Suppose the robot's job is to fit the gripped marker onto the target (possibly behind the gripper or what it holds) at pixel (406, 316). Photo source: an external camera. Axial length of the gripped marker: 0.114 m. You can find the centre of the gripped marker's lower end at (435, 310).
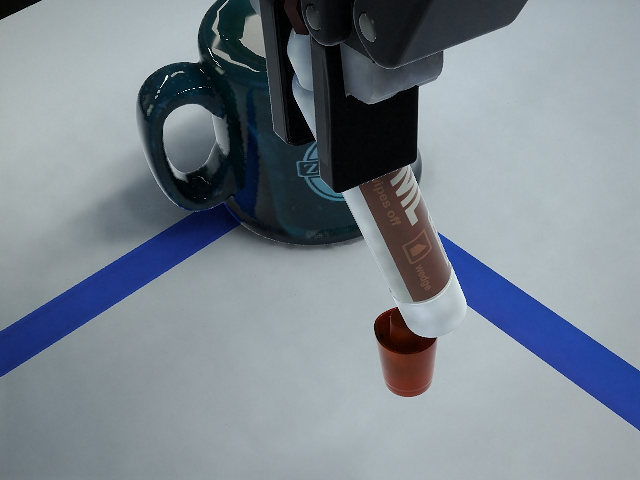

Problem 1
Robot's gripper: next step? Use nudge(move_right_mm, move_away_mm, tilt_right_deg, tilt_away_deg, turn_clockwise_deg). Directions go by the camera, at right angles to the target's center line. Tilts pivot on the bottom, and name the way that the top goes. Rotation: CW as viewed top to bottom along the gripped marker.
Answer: nudge(-8.2, 2.3, 14, 6, 0)
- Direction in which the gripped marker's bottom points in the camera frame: [0.33, 0.60, 0.73]
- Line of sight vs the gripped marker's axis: 37 degrees
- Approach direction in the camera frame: [0.08, 0.70, 0.70]
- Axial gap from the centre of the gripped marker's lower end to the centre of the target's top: 5.1 mm
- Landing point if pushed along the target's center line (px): (435, 322)
